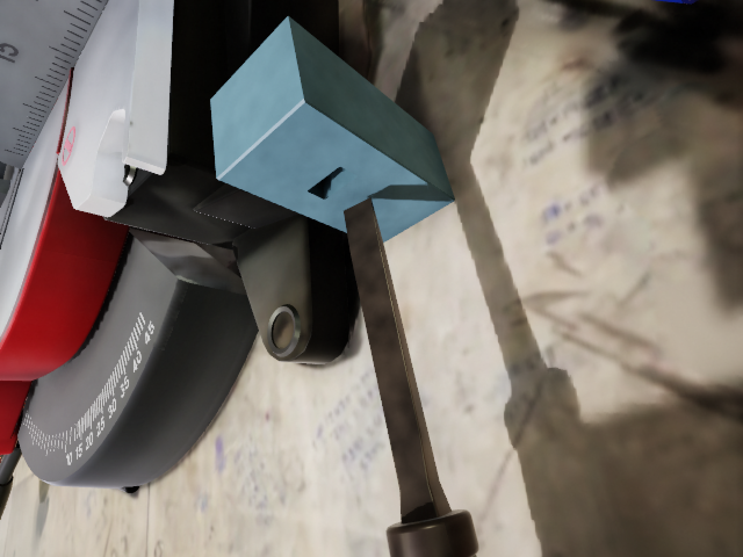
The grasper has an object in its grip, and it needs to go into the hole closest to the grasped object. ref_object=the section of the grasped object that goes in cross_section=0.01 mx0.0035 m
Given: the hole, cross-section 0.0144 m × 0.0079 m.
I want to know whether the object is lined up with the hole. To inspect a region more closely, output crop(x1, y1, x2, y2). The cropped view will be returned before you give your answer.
crop(280, 130, 450, 300)
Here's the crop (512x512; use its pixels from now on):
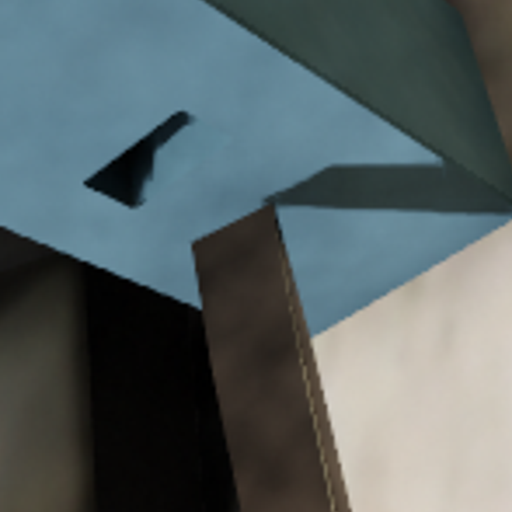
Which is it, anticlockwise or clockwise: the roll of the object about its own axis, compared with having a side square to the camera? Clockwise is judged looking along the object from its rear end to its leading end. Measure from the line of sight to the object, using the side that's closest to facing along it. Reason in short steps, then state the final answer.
Across its leading end, its midline runs from (192, 243) to (273, 204)
Square to the camera, that would run from (185, 234) to (278, 213)
So it's rolled about 23° anticlockwise
Final answer: anticlockwise
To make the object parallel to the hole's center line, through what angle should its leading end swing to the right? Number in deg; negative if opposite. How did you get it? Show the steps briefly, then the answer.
Leading end at (232, 224)
30 mm back along its center line: (290, 484)
If it were straight, that would be at (290, 482)
The difference has a component of 0.6 px to the left
At about 10.46 px/mm, that's 0.6 / 10.46 = 0.1 mm
Its rear end leans asin(0.1 / 30) = 0° that way
Final answer: 0
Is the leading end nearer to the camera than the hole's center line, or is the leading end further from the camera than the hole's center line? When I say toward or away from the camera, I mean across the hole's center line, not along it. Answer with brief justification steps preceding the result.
Leading end at (232, 224), hole at (156, 161)
Gap along the axis ≈ 5.3 mm
Pushed straight in, it lands at (222, 182)
Its miss has a component of 34.0 px further from the camera
Scale that way ≈ 5.77 px/mm
Offset = 34.0 / 5.77 = 5.9 mm
Final answer: further
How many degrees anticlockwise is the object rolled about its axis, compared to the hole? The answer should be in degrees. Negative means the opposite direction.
-12
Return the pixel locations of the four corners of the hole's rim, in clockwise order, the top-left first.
(80, 184), (180, 108), (234, 138), (135, 209)
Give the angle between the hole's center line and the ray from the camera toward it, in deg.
53 deg
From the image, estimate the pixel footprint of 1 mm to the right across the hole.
9.8
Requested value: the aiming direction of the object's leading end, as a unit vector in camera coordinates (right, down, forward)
[-0.20, -0.89, 0.40]
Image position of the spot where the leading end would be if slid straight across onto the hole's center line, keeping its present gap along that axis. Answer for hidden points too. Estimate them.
(165, 204)
